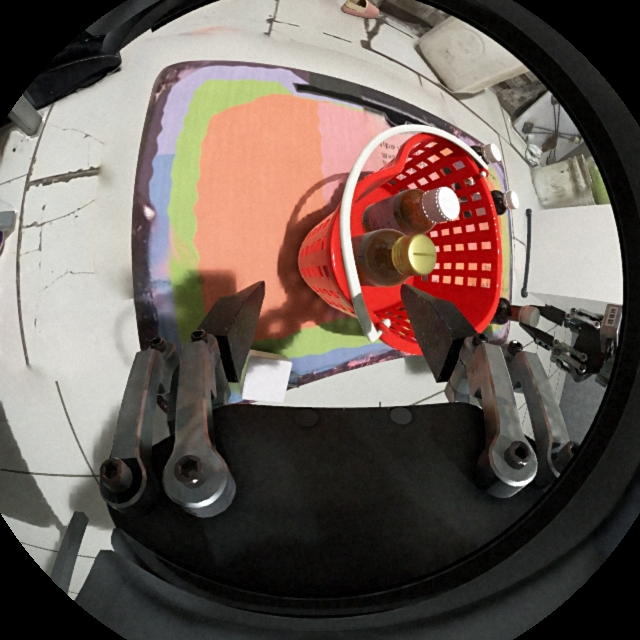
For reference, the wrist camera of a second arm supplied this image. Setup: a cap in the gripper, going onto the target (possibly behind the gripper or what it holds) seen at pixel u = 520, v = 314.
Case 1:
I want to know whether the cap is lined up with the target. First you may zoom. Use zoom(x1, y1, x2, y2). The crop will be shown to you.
zoom(480, 270, 580, 370)
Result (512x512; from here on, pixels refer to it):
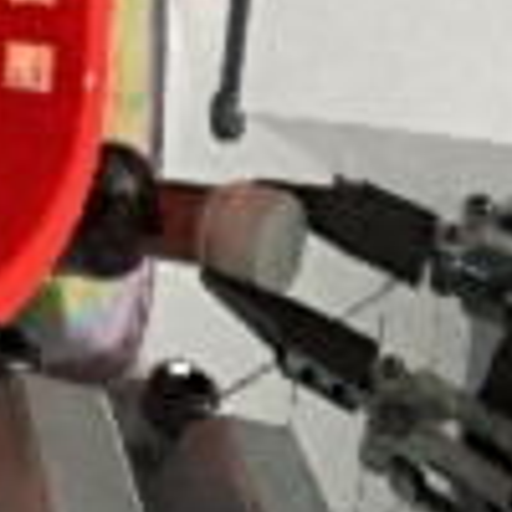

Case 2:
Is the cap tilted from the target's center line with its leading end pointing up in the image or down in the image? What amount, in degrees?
up, 5°

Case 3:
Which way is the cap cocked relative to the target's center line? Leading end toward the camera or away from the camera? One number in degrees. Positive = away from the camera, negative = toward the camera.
9

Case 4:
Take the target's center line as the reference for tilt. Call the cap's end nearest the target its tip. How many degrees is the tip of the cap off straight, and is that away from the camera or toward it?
9°, away from the camera

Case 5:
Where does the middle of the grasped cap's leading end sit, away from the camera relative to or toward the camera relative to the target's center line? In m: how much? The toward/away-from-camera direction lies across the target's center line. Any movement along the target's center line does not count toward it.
Hard to tell from this view: probably between 0.016 m toward and 0.002 m away. I'd look again from closer, or from another side.

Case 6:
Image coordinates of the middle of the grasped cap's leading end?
(224, 234)

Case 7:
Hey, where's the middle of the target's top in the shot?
(209, 226)

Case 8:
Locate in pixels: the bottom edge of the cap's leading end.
(213, 288)

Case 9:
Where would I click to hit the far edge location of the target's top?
(223, 228)

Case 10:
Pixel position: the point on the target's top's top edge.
(214, 183)

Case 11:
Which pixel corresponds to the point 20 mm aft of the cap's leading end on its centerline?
(278, 249)

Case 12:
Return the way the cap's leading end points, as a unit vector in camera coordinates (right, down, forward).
[-0.23, -0.22, 0.95]

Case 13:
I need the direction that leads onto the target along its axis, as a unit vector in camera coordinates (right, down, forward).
[-0.38, -0.14, 0.91]

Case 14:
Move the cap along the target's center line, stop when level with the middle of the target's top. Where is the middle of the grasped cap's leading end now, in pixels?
(207, 231)

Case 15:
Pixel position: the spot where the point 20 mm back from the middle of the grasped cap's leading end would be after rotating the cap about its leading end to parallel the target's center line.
(283, 244)

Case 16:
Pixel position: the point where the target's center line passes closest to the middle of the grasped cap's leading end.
(226, 228)
